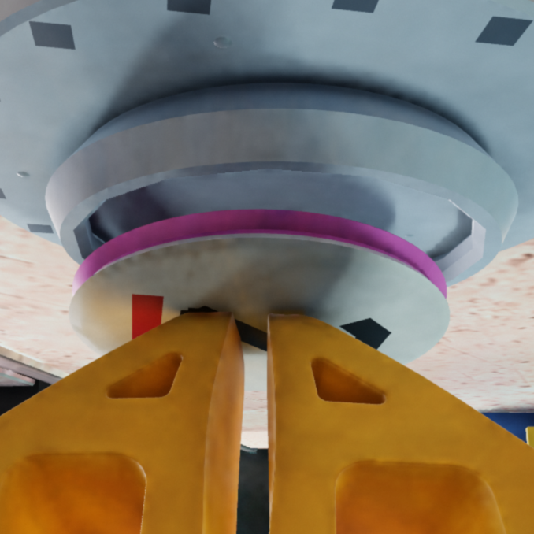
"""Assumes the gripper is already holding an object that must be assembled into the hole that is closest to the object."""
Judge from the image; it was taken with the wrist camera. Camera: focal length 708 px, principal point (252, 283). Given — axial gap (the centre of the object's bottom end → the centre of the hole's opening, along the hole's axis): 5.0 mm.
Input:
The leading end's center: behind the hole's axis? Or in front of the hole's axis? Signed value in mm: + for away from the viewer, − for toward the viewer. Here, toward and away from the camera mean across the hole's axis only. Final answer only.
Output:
2

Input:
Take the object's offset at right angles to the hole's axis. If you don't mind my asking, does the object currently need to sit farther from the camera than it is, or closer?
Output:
closer

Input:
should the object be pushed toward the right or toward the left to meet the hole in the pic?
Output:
toward the right

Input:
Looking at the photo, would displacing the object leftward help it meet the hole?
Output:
No

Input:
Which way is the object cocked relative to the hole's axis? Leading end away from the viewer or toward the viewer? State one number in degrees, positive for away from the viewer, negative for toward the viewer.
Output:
10.2

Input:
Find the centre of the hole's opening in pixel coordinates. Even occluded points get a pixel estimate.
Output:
(278, 257)

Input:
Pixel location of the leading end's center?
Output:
(259, 305)

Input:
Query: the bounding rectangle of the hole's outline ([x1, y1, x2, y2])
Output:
[82, 174, 478, 306]

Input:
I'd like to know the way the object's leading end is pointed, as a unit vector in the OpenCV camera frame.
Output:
[0.01, -0.89, 0.45]

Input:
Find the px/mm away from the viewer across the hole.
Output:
3.0

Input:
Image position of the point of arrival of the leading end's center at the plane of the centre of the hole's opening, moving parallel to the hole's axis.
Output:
(259, 262)
